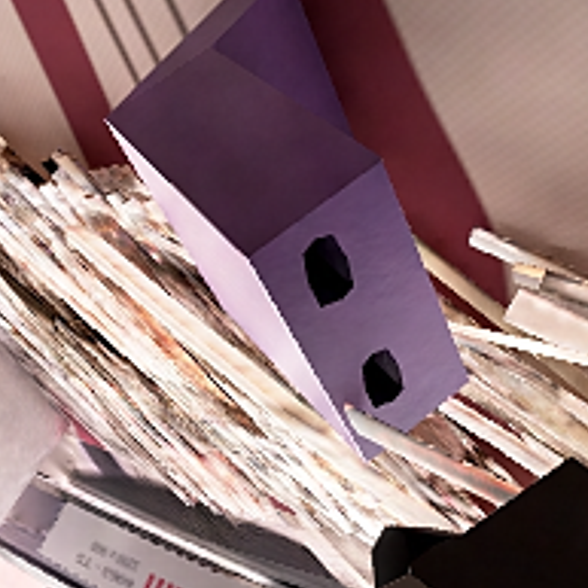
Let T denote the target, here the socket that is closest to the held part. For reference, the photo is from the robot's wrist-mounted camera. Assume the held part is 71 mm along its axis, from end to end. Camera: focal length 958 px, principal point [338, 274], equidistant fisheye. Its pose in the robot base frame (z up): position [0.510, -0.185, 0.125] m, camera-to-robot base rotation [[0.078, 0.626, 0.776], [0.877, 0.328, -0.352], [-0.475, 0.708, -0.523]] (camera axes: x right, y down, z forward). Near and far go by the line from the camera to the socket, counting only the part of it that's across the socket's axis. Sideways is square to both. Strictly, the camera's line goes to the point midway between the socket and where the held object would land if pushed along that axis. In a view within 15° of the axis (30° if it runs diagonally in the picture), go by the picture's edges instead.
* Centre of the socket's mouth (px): [382, 378]
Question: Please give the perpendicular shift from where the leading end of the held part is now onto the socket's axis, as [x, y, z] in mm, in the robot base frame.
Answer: [-3.2, 2.4, -6.2]
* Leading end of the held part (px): [353, 418]
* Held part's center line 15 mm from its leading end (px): [423, 454]
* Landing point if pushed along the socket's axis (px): [350, 415]
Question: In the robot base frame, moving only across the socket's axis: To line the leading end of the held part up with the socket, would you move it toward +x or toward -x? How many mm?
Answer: 3.2 mm -x
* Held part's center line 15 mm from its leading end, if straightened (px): [410, 478]
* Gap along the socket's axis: 0.8 mm
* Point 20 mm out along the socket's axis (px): [463, 455]
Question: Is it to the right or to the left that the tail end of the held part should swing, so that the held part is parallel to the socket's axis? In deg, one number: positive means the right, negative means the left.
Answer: -14
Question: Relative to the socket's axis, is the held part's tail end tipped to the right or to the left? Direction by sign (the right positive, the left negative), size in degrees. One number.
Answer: 14
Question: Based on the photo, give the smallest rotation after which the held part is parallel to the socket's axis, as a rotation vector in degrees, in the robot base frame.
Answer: [11, 7, -7]
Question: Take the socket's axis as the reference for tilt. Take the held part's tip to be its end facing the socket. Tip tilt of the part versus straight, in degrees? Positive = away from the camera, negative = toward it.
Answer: +5°
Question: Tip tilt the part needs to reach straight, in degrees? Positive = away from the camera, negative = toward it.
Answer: -5°
